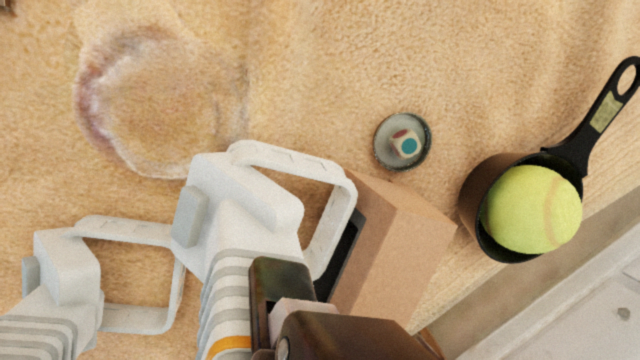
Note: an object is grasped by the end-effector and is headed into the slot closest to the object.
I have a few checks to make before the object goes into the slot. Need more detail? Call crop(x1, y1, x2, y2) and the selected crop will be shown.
crop(120, 10, 470, 360)
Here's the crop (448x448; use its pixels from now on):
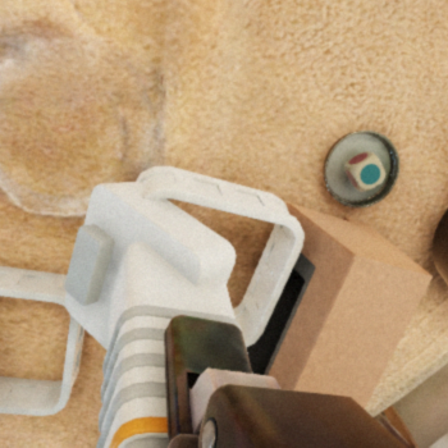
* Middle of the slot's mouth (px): (262, 334)
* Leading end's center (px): (273, 277)
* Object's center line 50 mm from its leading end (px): (176, 259)
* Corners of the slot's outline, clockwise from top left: (280, 254), (305, 280), (244, 418), (227, 379)
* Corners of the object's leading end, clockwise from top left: (288, 211), (307, 237), (258, 343), (246, 309)
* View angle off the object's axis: 64°
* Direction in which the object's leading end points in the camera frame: [0.90, 0.22, 0.38]
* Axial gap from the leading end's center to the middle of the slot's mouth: 4 mm
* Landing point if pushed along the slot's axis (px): (280, 278)
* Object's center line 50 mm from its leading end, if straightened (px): (179, 256)
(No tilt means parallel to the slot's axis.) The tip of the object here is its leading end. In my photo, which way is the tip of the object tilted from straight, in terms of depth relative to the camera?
Toward the camera
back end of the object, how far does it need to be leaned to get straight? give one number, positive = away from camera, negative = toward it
-3°
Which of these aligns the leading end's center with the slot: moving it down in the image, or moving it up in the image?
Down
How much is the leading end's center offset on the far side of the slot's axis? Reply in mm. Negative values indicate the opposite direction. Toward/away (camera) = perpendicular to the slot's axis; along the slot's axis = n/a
-8
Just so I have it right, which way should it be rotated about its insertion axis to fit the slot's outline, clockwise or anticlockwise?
Anticlockwise
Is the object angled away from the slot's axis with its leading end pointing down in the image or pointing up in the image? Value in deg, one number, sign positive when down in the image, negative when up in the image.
-2
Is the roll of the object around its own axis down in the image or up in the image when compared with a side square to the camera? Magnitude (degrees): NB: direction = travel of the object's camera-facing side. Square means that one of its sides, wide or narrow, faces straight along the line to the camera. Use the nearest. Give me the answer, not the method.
Down, 30°
